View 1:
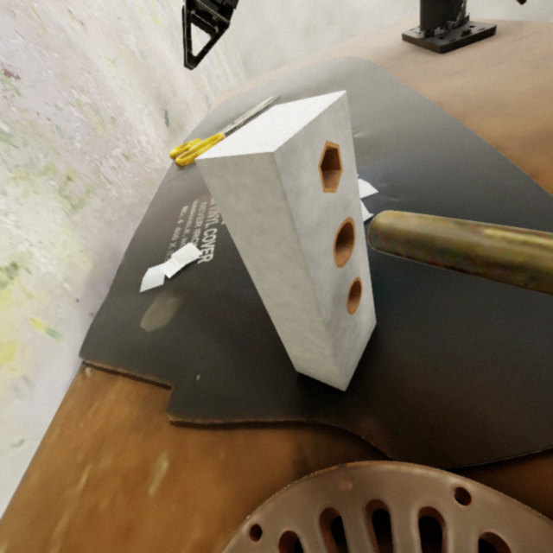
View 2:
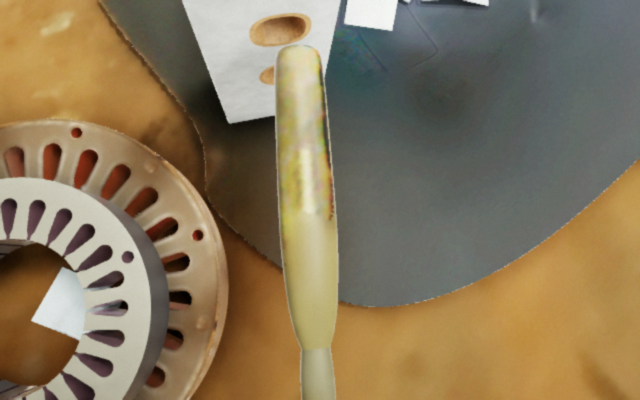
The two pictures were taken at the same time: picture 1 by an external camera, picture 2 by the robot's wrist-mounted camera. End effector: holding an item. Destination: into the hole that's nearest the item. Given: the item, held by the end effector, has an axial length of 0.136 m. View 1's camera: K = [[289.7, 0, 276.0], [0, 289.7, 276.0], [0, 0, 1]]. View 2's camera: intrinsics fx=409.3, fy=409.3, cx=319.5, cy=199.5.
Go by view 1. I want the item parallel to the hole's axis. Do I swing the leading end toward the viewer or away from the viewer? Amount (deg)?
7 degrees toward

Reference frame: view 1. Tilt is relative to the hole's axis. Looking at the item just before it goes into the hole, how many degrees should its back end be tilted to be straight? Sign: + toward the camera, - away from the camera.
-7°
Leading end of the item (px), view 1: (374, 228)
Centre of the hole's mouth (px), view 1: (345, 242)
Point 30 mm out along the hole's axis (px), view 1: (452, 254)
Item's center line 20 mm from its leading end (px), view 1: (447, 243)
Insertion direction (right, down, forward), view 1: [-0.80, -0.17, 0.58]
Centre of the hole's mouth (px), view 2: (280, 30)
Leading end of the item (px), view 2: (297, 51)
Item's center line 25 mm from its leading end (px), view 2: (303, 146)
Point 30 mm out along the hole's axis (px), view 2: (305, 136)
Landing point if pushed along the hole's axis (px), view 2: (290, 19)
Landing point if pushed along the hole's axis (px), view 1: (346, 226)
